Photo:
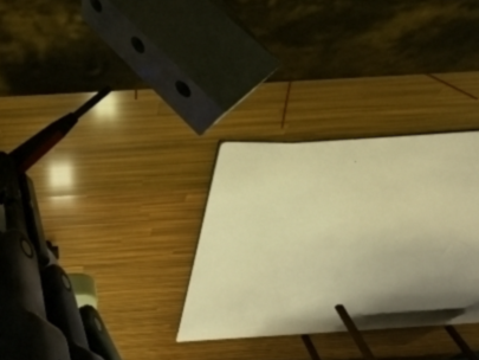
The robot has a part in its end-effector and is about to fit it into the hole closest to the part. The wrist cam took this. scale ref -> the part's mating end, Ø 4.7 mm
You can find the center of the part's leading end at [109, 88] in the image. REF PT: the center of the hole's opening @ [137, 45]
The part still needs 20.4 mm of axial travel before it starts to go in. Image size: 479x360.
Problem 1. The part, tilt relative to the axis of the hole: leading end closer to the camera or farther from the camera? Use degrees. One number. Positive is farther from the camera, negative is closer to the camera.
-7
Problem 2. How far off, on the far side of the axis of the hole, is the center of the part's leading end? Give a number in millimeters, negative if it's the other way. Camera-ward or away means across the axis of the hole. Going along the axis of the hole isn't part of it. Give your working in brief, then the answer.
Leading end at [109, 88], hole at [137, 45]
Gap along the axis ≈ 20.4 mm
Pushed straight in, it lands at [150, 55]
Its miss has a component of 4.3 px closer to the camera
Scale that way ≈ 1.41 px/mm
Offset = 4.3 / 1.41 = 3.0 mm
So: -3.0
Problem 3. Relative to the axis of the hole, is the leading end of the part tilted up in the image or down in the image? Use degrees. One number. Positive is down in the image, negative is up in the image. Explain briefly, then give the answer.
Leading end at [109, 88]
30 mm back along its center line: [45, 141]
If it were straight, that would be at [45, 138]
The difference has a component of 2.6 px down in the image
At about 2.84 px/mm, that's 2.6 / 2.84 = 0.9 mm
Its back end leans asin(0.9 / 30) = 2° that way, so its leading end points up in the image
So: -2
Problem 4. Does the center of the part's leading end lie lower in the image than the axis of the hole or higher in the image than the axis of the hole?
Lower
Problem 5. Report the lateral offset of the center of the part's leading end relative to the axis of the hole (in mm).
6.8 mm
